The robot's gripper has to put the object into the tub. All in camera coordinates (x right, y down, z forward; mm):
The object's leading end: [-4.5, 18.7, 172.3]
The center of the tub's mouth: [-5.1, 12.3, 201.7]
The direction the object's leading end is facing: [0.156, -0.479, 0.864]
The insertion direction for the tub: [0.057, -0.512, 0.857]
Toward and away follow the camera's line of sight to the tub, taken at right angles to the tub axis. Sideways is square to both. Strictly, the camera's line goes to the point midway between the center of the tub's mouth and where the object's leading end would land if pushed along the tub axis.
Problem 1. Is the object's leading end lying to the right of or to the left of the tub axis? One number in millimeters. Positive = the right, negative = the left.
1.0
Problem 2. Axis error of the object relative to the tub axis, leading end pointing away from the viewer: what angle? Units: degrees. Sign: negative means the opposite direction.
1
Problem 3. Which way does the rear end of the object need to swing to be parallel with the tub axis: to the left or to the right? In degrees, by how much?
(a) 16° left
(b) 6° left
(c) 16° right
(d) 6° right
d
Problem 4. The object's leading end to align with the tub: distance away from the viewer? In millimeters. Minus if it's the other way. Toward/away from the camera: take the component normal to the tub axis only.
9.9
